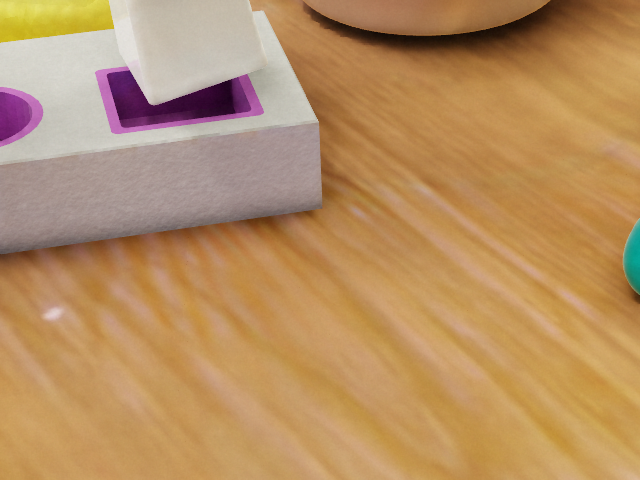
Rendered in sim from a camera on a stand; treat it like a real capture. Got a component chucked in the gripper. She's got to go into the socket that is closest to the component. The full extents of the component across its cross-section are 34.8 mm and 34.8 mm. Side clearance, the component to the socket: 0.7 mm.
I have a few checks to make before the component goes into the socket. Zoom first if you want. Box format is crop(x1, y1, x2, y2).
crop(70, 0, 350, 280)
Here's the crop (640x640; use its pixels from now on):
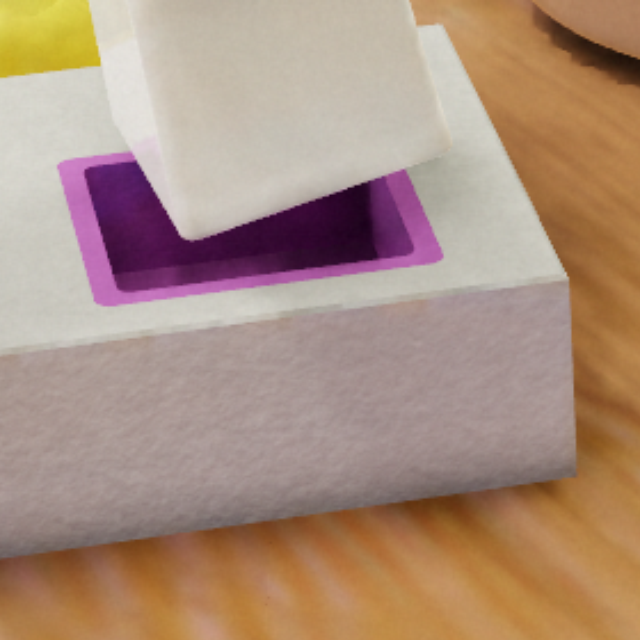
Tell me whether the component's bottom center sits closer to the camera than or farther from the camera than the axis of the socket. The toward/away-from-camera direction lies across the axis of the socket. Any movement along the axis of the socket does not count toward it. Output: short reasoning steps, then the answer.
Bottom at [281, 136], socket at [245, 209]
Gap along the axis ≈ 7.6 mm
Pushed straight in, it lands at [285, 192]
Its miss has a component of 14.0 px farther from the camera
Scale that way ≈ 3.53 px/mm
Offset = 14.0 / 3.53 = 4.0 mm
So: farther
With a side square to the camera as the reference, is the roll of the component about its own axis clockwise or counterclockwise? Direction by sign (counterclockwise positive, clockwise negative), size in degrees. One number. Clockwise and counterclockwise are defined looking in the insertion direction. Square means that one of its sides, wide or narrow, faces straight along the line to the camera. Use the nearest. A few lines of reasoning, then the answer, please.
Across its bottom, its midline runs from [147, 182] to [413, 91]
Square to the camera, that would run from [143, 171] to [418, 102]
So it's rolled about 10° counterclockwise
So: 10
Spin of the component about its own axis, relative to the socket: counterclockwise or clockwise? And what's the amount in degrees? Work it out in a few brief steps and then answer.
Across its bottom, its midline runs from [147, 182] to [413, 91]
Matched to the socket, that would run from [144, 174] to [417, 99]
So it's rolled about 7° counterclockwise
So: 7° counterclockwise
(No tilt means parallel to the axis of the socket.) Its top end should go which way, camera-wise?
Away from the camera.
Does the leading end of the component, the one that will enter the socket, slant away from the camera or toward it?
away
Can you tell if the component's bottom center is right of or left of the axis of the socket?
right
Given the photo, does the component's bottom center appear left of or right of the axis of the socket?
right
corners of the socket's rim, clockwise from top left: [81, 167], [364, 131], [417, 254], [118, 293]
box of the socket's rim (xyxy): [81, 131, 417, 293]
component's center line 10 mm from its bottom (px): [263, 67]
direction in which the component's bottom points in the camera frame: [0.18, 0.79, 0.59]
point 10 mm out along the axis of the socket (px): [239, 135]
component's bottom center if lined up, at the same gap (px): [241, 153]
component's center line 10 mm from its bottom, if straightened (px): [275, 62]
